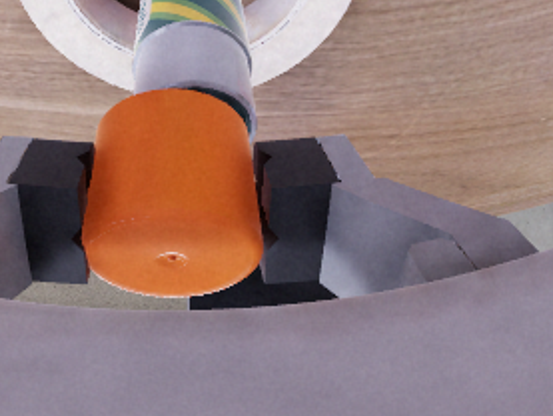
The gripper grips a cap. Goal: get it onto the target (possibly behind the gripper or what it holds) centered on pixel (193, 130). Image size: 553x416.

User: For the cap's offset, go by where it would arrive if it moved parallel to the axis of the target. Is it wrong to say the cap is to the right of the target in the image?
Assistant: Yes
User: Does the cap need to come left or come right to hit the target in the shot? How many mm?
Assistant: Right, 3.9 mm
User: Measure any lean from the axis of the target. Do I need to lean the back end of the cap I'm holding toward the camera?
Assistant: Yes.
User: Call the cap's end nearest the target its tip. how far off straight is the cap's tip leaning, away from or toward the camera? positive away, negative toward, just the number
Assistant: -2°
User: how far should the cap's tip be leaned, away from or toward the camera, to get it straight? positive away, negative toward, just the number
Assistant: +2°
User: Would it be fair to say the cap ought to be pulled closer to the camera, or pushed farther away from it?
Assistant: pushed
